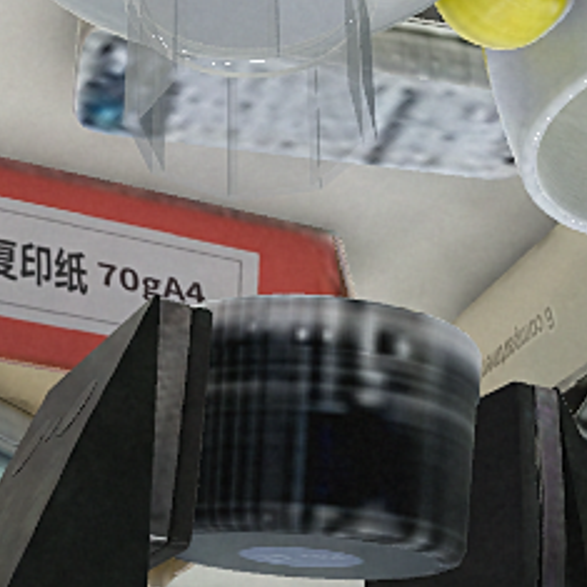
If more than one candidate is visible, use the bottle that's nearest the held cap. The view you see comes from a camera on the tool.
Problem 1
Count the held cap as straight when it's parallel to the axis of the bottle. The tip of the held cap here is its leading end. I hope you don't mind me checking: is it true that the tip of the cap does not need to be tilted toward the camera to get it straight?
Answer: Yes

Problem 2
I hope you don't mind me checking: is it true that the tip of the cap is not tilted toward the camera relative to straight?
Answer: No

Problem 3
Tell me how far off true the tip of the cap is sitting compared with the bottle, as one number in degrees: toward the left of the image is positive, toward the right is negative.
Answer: -5°

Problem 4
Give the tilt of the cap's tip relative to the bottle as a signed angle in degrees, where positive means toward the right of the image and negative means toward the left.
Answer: +5°

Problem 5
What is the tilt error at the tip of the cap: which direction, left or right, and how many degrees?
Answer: Right, 5°

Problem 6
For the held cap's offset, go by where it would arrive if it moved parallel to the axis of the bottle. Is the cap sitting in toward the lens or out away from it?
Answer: out

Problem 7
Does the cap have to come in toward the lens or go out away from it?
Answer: in

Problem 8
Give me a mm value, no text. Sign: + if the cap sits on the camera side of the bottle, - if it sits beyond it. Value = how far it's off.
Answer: -2

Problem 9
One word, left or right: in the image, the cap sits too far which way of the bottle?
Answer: right
